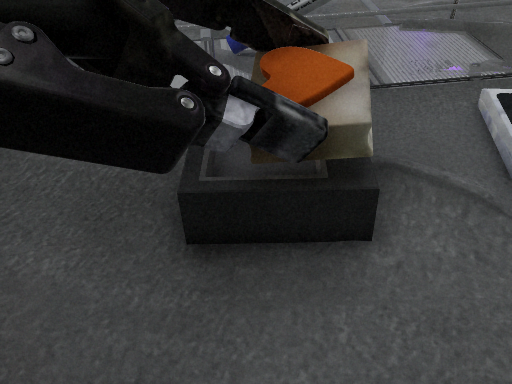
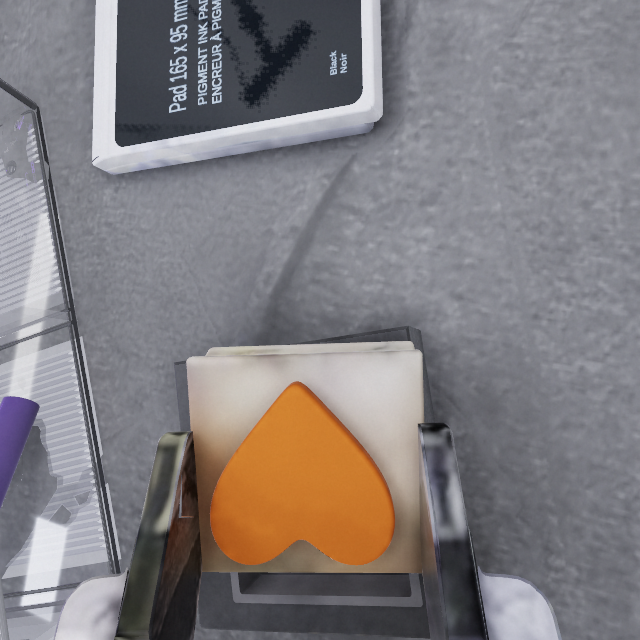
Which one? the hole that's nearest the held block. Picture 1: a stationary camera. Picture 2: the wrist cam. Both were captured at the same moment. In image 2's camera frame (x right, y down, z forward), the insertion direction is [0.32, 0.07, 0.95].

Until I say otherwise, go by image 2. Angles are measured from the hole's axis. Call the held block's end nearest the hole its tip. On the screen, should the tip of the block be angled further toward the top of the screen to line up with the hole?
No

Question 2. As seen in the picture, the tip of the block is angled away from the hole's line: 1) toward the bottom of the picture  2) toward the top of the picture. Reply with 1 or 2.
2

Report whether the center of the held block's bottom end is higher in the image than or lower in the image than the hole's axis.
Higher

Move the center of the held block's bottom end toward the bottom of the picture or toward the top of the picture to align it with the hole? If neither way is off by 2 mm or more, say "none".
Down

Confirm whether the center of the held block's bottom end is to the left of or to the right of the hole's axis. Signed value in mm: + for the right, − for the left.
+8.1

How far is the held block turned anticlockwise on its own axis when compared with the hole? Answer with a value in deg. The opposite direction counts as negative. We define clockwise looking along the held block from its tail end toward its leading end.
-7

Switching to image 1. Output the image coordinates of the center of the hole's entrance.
(263, 142)

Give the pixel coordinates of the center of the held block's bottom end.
(312, 117)

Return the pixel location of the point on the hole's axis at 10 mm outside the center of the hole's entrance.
(262, 124)

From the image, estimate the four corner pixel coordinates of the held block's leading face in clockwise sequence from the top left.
(264, 84), (369, 73), (373, 157), (251, 165)

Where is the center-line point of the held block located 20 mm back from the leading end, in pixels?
(306, 79)

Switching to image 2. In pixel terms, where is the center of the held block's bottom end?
(314, 438)

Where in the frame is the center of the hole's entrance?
(309, 505)

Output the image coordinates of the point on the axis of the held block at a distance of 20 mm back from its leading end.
(305, 469)

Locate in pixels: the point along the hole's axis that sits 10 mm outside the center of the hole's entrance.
(297, 516)

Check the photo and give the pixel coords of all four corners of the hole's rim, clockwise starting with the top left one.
(222, 427), (384, 410), (412, 597), (240, 594)

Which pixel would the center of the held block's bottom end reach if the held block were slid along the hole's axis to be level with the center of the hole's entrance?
(336, 427)

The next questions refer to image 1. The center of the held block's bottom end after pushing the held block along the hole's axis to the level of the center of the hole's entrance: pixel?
(311, 155)

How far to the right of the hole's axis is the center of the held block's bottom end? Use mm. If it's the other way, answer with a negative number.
+22.0

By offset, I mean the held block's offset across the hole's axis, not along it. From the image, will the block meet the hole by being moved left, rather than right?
Yes
